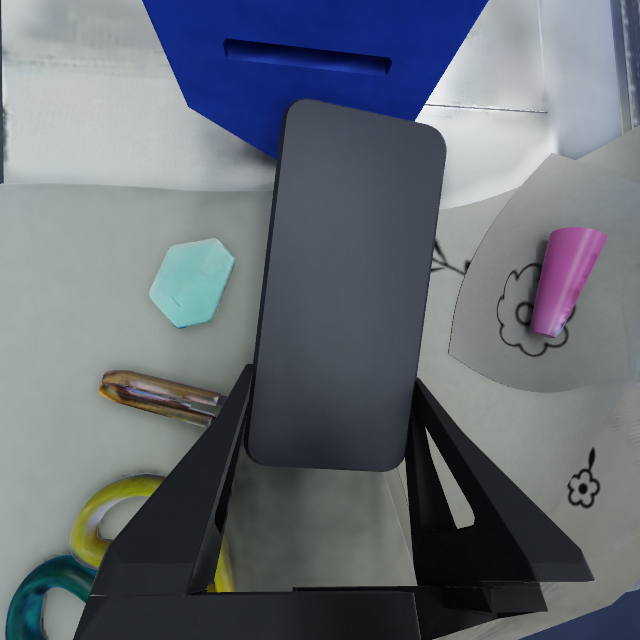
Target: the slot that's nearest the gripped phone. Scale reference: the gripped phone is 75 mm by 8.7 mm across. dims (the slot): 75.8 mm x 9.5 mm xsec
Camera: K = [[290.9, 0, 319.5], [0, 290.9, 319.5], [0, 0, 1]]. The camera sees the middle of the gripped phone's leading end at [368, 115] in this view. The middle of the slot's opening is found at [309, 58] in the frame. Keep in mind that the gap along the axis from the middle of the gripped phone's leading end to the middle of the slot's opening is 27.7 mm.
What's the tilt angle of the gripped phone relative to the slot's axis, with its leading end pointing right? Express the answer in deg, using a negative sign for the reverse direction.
7
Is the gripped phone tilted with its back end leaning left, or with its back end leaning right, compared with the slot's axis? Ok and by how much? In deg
7 degrees left
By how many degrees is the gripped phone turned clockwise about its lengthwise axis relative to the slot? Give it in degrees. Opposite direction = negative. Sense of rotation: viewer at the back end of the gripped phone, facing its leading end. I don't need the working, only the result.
1
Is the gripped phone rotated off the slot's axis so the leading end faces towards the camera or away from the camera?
Towards
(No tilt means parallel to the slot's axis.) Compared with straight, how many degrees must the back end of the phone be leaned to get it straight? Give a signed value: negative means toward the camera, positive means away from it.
-4°
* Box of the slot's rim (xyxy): [222, 39, 391, 75]
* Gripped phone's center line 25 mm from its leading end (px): [361, 171]
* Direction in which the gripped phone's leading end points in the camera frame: [0.12, -0.99, -0.03]
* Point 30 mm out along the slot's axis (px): [309, 122]
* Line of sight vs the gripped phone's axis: 56 degrees
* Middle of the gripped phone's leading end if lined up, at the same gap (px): [309, 117]
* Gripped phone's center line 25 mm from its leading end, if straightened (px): [369, 170]
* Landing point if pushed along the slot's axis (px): [368, 55]
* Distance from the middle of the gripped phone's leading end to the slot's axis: 26.6 mm
